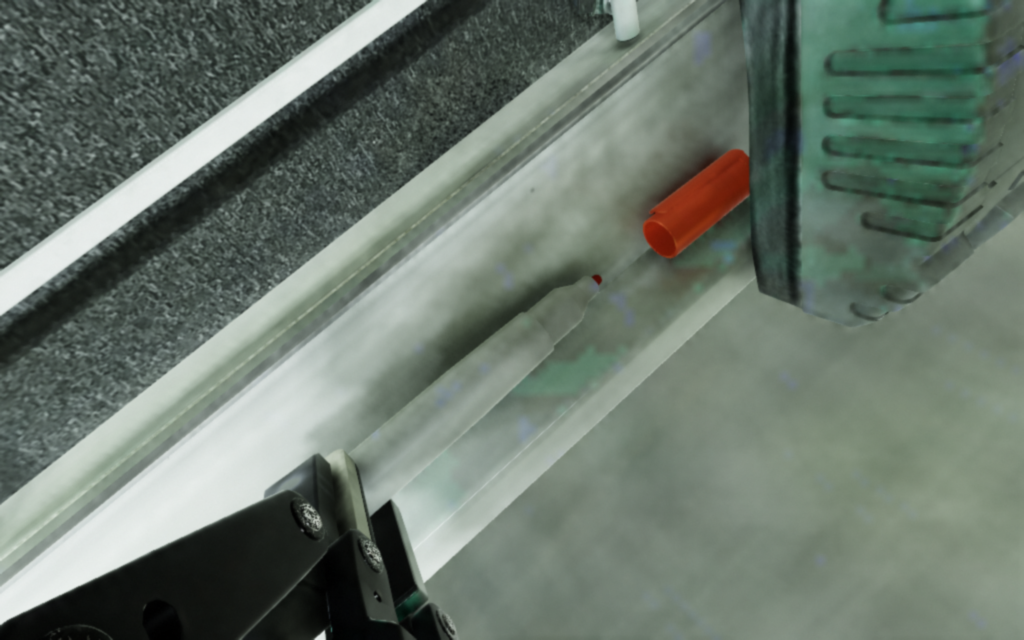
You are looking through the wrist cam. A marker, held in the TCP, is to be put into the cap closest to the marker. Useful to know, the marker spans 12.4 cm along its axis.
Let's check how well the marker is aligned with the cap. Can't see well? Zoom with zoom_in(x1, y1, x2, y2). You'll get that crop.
zoom_in(510, 140, 730, 360)
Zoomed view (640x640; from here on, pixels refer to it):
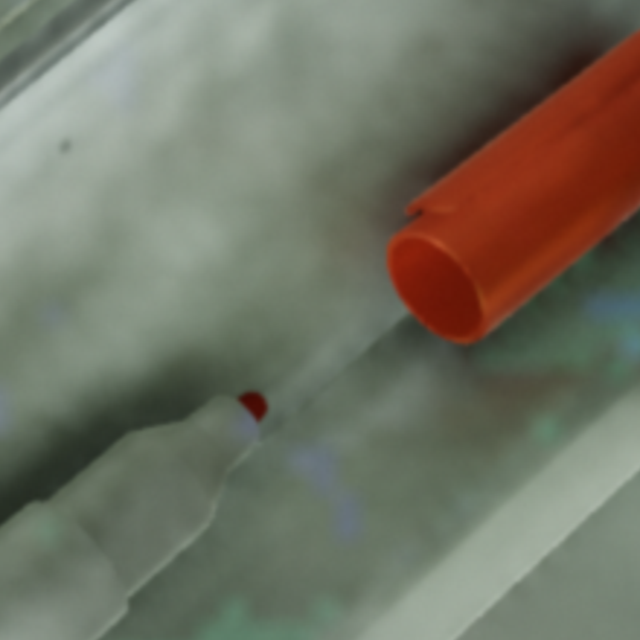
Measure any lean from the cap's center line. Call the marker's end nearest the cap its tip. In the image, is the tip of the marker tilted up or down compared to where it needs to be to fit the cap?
up
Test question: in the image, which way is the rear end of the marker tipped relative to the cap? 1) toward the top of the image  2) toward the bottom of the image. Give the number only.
2
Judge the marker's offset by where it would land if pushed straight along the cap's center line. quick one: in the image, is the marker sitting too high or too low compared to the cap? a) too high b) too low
a
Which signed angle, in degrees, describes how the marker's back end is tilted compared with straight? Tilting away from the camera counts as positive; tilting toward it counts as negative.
-6°
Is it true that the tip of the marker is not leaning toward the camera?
Yes
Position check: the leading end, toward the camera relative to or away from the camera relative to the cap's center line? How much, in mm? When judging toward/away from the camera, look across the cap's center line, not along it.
Away, 2 mm
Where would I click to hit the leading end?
(261, 398)
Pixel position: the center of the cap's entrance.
(435, 288)
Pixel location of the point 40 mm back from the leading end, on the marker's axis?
(11, 614)
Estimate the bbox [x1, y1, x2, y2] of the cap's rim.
[391, 237, 481, 337]
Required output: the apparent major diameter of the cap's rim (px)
119 px
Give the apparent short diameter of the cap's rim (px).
64 px
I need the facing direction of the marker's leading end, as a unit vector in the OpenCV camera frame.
[0.73, -0.61, 0.31]
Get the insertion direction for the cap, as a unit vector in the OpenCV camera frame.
[0.78, -0.59, 0.21]
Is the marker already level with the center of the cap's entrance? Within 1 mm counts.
No
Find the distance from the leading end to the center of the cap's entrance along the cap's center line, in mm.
25 mm
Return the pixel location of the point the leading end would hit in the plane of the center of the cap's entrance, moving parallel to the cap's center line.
(415, 279)
